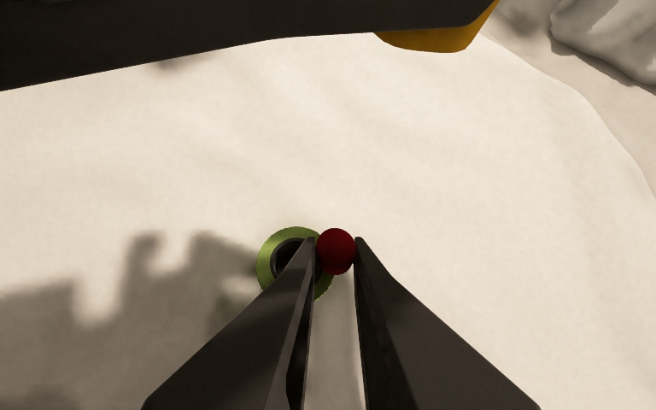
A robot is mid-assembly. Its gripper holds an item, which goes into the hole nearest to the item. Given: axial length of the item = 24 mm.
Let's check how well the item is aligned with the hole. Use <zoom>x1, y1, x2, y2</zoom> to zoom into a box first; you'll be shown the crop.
<zoom>190, 140, 390, 340</zoom>
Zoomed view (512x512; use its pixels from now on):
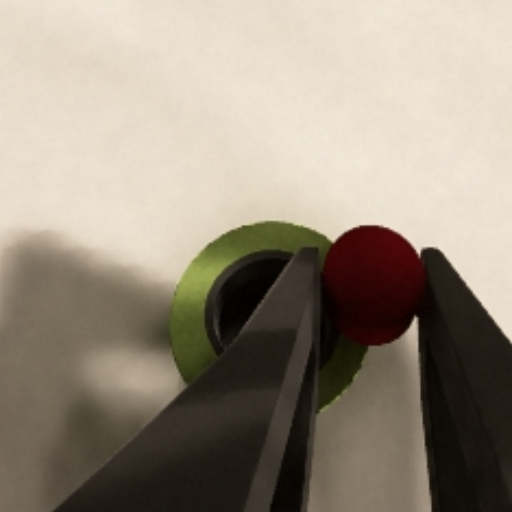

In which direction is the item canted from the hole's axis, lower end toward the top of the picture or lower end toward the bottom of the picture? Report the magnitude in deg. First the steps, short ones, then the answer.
Lower end at (369, 294)
20 mm back along its center line: (383, 279)
If it were straight, that would be at (388, 269)
The difference has a component of 10.2 px toward the bottom of the picture
At about 6.59 px/mm, that's 10.2 / 6.59 = 1.5 mm
Its top leans asin(1.5 / 20) = 4° that way, so its lower end points toward the top of the picture
So: up, 4°

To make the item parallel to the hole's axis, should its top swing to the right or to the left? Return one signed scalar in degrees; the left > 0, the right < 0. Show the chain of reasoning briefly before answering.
Lower end at (369, 294)
20 mm back along its center line: (383, 279)
If it were straight, that would be at (388, 269)
The difference has a component of 5.3 px to the left
At about 6.55 px/mm, that's 5.3 / 6.55 = 0.8 mm
Its top leans asin(0.8 / 20) = 2° that way, so its lower end points to the right
So: -2

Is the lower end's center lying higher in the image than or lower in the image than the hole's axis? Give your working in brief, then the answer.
Lower end at (369, 294), hole at (272, 317)
Gap along the axis ≈ 3.6 mm
Pushed straight in, it lands at (366, 298)
Its miss has a component of 21.4 px toward the top of the picture
Scale that way ≈ 5.57 px/mm
Offset = 21.4 / 5.57 = 3.8 mm
So: higher

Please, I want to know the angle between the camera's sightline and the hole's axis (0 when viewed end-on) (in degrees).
9°

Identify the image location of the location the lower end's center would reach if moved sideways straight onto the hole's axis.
(272, 314)
